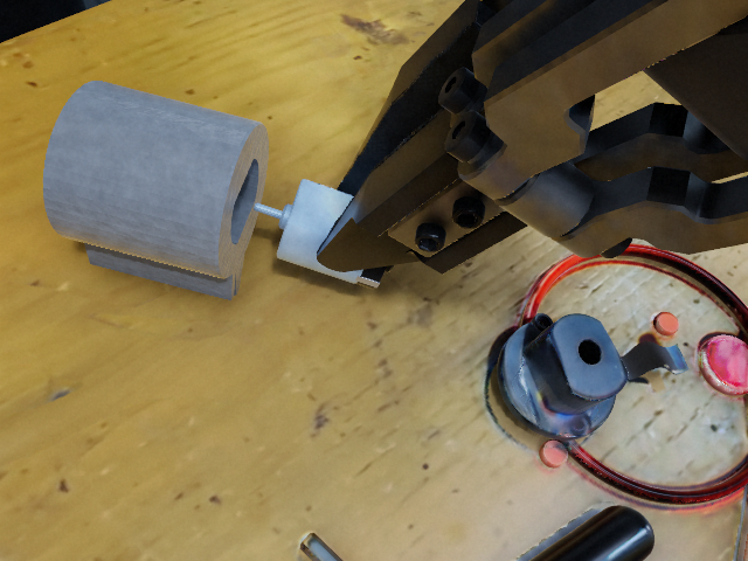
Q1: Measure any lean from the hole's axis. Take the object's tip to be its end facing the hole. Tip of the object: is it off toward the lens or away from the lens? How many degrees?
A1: Toward the lens, 7°
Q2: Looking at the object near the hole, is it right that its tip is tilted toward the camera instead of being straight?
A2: Yes
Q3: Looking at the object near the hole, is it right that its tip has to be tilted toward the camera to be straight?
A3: No
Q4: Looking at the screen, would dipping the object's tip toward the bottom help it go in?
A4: Yes
